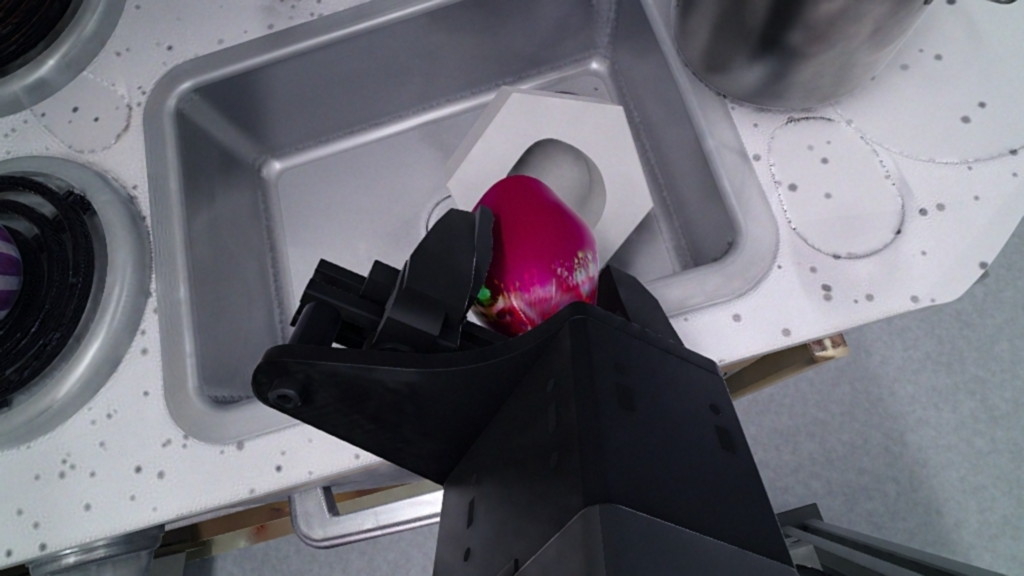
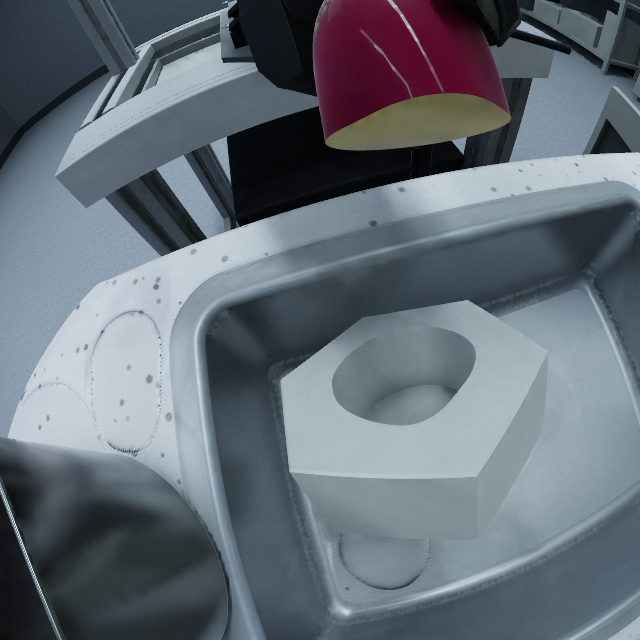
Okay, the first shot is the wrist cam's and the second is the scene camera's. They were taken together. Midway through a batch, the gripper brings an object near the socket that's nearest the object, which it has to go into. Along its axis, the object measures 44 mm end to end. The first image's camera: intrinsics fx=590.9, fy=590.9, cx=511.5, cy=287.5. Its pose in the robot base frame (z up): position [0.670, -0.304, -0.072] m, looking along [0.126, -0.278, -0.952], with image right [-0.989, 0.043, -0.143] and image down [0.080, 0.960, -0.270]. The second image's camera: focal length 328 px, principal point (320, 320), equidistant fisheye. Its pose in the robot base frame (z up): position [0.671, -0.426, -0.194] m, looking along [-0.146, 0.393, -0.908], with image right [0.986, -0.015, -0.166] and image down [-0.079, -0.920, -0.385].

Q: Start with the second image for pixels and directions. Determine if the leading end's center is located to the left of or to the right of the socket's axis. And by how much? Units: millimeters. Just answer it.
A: right, 20.6 mm
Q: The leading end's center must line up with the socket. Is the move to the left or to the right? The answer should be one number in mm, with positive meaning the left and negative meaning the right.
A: 20.6
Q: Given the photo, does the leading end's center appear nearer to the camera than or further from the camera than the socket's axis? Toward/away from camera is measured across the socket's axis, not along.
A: nearer
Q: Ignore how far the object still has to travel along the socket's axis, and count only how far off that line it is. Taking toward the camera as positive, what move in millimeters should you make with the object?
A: -2.7 mm
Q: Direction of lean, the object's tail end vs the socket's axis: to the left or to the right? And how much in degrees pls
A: right, 8°
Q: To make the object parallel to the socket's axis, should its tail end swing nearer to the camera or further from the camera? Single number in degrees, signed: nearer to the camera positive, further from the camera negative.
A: 9
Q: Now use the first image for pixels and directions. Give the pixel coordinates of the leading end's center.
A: (526, 243)
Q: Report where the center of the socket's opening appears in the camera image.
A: (553, 196)
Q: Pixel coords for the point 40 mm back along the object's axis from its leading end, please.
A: (529, 324)
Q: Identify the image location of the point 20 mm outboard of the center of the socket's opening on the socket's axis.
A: (564, 210)
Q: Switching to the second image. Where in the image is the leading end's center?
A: (417, 127)
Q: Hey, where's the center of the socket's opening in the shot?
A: (401, 368)
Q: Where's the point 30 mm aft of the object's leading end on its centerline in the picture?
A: (387, 15)
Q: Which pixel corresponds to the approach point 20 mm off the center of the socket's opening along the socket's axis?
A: (382, 308)
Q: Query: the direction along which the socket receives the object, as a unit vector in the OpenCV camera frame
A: [0.35, 0.85, 0.39]
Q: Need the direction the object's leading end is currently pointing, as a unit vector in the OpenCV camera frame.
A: [0.18, 0.94, 0.29]
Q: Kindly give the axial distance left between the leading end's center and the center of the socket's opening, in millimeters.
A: 59.9 mm
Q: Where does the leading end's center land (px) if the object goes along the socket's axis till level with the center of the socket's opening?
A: (472, 357)
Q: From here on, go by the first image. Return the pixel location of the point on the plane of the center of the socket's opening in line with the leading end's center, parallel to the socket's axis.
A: (501, 193)
